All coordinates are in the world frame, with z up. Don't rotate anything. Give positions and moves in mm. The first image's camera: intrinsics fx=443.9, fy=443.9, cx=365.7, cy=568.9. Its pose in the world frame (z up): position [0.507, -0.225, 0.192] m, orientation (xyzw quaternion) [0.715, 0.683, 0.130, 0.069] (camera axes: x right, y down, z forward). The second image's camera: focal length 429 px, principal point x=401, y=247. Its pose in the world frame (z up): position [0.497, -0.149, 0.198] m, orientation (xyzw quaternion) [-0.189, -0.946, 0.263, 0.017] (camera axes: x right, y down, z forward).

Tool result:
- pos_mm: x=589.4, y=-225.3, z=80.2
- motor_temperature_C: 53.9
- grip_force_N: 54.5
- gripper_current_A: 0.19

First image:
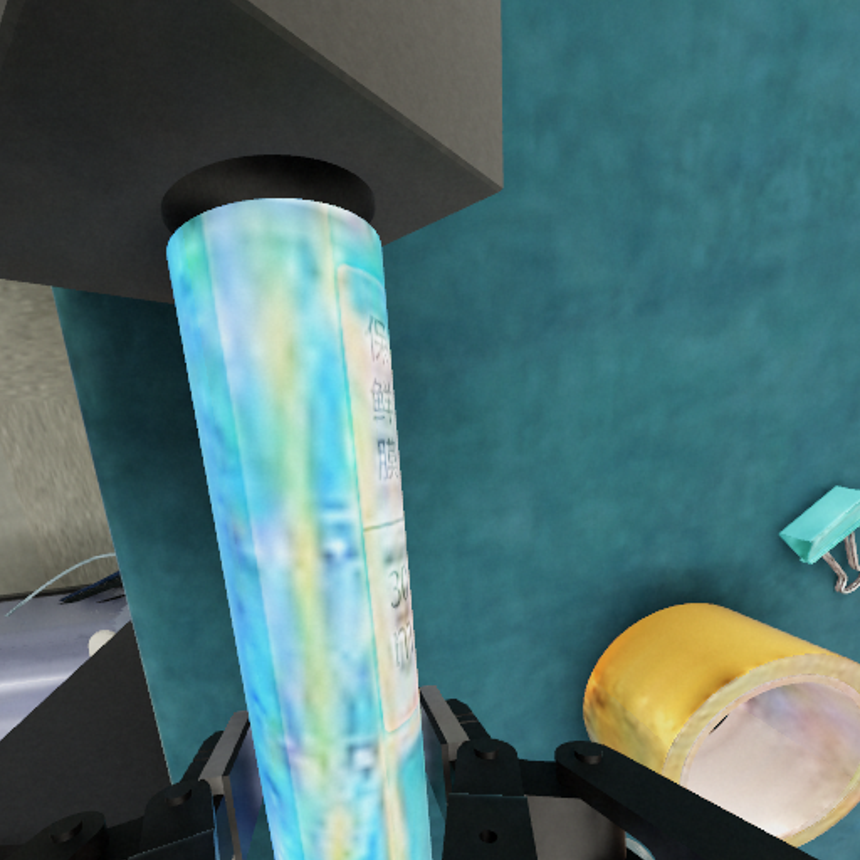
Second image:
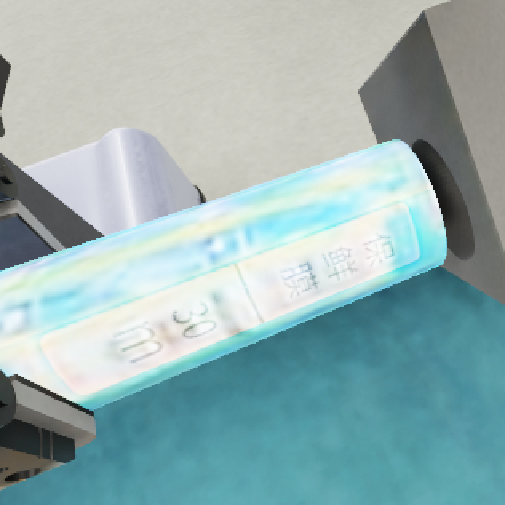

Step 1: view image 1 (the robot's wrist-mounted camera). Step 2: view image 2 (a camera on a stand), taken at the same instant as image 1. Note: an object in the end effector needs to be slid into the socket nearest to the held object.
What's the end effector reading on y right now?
-225.3 mm

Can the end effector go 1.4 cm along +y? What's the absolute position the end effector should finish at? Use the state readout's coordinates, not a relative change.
x=589.4, y=-211.3, z=80.2
